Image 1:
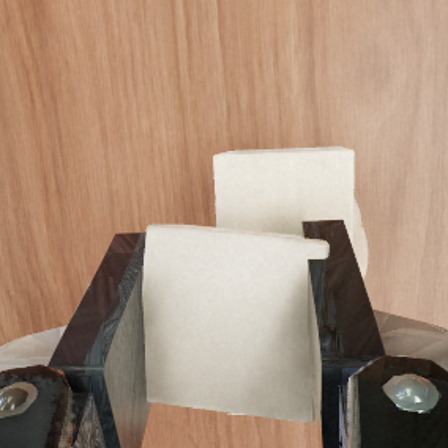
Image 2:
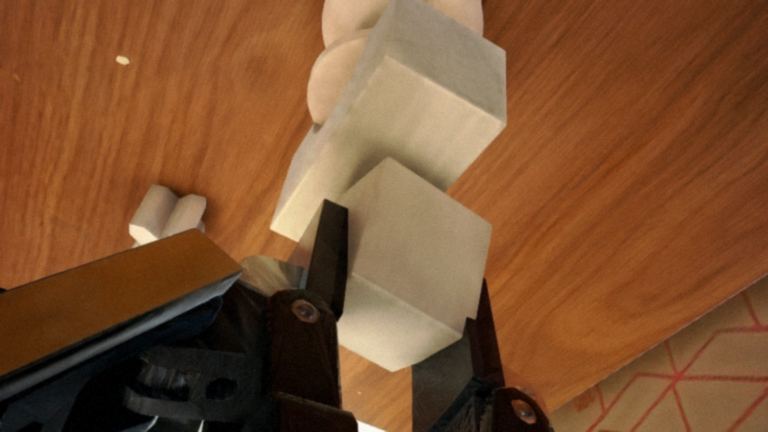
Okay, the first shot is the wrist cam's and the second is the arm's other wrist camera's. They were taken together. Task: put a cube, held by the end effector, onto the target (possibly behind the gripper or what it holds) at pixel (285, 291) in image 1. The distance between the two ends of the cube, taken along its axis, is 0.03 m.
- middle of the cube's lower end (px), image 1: (242, 296)
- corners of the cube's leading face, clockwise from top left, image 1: (181, 224), (317, 236), (304, 370), (169, 353)
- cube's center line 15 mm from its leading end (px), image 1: (237, 307)
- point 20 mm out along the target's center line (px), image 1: (285, 324)
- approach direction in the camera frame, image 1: [0.14, -0.20, 0.97]
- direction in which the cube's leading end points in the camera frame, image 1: [0.12, -0.02, 0.99]
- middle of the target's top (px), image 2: (375, 183)
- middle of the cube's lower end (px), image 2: (405, 215)
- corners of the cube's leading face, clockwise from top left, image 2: (323, 207), (389, 153), (494, 223), (418, 265)
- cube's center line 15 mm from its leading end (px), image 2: (389, 269)
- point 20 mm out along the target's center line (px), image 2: (361, 247)
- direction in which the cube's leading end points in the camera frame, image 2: [0.25, -0.78, 0.58]
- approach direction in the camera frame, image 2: [0.14, -0.70, 0.70]
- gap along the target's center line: 4.6 mm
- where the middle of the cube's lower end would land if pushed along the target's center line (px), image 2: (407, 201)
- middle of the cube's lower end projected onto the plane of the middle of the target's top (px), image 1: (244, 290)

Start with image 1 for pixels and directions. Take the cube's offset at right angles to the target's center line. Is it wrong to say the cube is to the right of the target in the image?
Yes

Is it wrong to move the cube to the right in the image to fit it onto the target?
No

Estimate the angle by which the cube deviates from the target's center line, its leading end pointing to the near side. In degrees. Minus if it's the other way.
-10

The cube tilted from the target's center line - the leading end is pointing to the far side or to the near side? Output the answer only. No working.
far side

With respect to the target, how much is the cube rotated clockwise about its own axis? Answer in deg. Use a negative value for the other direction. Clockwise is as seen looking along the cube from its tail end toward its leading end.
+7

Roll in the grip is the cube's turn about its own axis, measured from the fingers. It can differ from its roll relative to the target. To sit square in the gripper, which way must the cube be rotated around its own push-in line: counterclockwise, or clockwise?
It must be rotated counterclockwise, by 8 degrees.

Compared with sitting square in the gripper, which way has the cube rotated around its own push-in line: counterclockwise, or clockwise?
It has rotated clockwise, by 8 degrees.

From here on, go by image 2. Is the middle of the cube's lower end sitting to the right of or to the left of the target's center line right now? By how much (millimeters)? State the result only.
8.2 mm right

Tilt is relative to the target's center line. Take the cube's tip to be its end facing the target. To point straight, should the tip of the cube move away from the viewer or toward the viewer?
away

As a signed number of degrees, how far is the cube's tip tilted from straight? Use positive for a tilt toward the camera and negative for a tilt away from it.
+9°
